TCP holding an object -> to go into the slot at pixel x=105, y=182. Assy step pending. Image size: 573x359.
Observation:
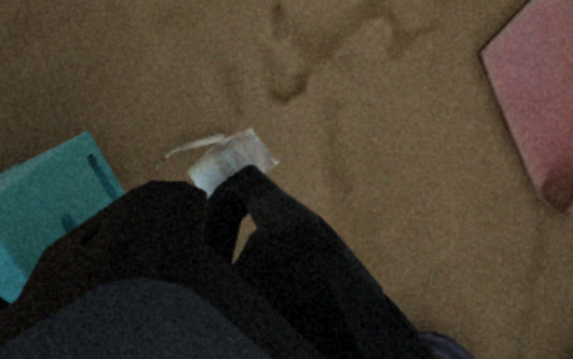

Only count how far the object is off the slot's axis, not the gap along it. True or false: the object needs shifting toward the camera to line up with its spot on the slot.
False
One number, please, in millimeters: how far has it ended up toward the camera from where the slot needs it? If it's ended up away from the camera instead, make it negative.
+9 mm
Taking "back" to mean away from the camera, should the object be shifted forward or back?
back
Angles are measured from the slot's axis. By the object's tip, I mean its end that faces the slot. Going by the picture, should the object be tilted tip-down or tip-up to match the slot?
tip-up
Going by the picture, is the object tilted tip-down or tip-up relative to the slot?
tip-down
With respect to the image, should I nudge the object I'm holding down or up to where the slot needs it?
up
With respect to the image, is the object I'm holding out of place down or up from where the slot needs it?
down
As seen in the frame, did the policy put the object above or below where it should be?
Below
